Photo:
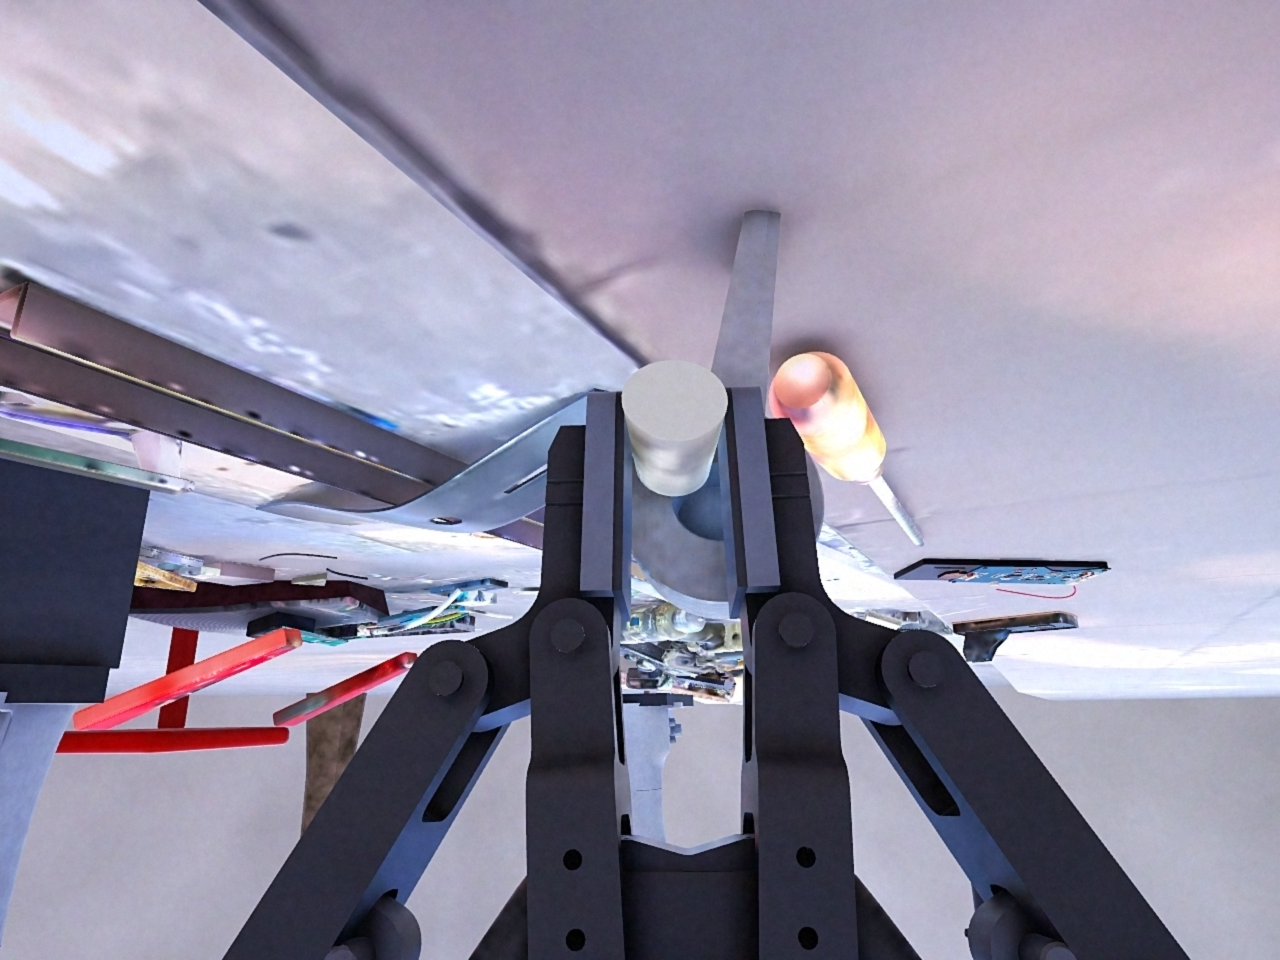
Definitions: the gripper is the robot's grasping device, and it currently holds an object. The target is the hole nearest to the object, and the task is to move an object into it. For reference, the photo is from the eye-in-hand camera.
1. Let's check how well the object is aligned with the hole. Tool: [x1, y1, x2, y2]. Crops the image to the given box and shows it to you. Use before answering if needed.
[530, 370, 820, 660]
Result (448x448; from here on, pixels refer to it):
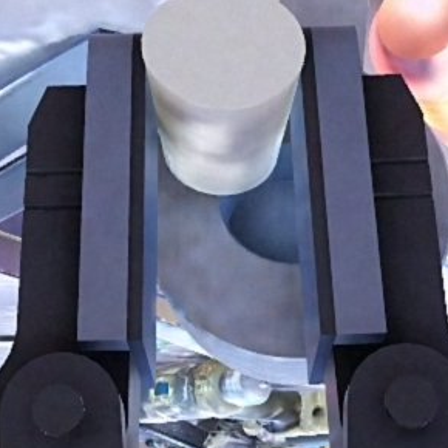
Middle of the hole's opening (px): (293, 202)
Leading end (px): (220, 151)
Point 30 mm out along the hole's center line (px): (292, 135)
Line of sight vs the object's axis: 17°
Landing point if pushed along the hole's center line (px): (221, 156)
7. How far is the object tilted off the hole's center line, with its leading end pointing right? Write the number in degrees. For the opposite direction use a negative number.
-4
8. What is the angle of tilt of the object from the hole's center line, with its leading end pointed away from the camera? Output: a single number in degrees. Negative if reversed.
+1
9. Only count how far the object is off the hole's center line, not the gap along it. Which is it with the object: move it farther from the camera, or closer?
Move it closer to the camera, 8.0 mm.
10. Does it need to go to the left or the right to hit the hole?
right
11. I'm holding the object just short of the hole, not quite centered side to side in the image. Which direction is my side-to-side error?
Leftward.
